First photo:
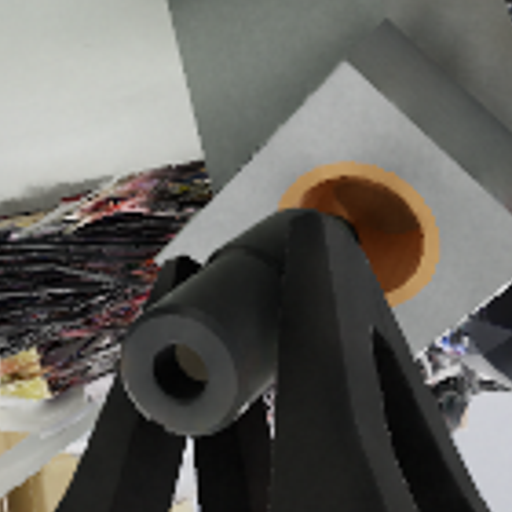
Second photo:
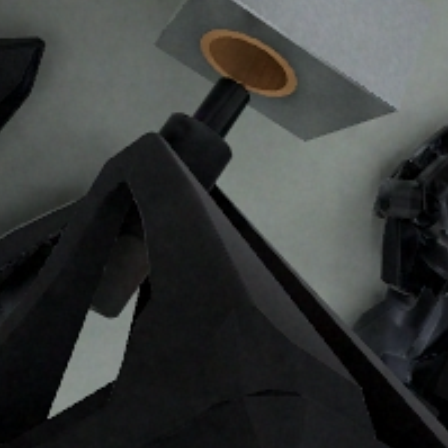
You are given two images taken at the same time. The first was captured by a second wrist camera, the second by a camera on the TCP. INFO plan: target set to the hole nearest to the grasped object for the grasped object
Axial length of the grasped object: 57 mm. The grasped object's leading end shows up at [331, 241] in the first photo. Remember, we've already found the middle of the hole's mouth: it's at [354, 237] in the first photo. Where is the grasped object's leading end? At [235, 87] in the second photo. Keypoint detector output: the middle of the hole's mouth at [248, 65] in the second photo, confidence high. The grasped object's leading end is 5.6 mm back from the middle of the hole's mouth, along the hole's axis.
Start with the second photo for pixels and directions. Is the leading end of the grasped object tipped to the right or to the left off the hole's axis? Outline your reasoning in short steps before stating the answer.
Leading end at [235, 87]
50 mm back along its center line: [107, 271]
If it were straight, that would be at [132, 286]
The difference has a component of 29.5 px to the left
At about 4.82 px/mm, that's 29.5 / 4.82 = 6.1 mm
Its back end leans asin(6.1 / 50) = 7° that way, so its leading end points to the right
=> Right
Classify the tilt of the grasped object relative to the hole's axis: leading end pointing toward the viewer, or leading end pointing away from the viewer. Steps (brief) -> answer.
If it were straight, the grasped object would be seen about 66° from end-on
It's seen about 72° from end-on
Its back end leans 72 - 66 = 6° away from the viewer, so its leading end points toward the viewer
=> Toward
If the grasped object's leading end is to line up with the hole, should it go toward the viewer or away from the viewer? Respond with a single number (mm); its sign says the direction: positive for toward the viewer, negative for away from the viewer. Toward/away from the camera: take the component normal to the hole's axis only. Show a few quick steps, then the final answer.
The second photo: leading end at [235, 87], hole at [248, 65]
The first photo: leading end at [331, 241], hole at [354, 237]
Let g be the gap along the axis, d the offset away from the second photo's camera, and s the offset to the right in the second photo
s ≈ -0.1 mm
In the second photo it looks 6.2 mm out along the axis: 0.89 g + 0.45 d = 6.2
In the first photo it looks -2.6 mm across the axis (right is positive): -1.0 d - 0.02 s = -2.6
Solving: g = 5.7 mm, d = 2.6 mm
=> +2.6
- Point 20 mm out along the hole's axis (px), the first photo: [321, 292]
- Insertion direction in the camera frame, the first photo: [0.42, -0.28, 0.87]
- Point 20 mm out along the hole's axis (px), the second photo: [211, 134]
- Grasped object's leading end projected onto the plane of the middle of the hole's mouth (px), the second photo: [245, 69]
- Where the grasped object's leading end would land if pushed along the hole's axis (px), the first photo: [340, 228]
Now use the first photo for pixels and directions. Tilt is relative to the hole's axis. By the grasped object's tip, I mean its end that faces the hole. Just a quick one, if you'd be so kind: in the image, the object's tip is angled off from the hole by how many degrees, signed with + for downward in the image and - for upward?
+9°
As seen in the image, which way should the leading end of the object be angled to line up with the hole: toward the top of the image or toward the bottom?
top
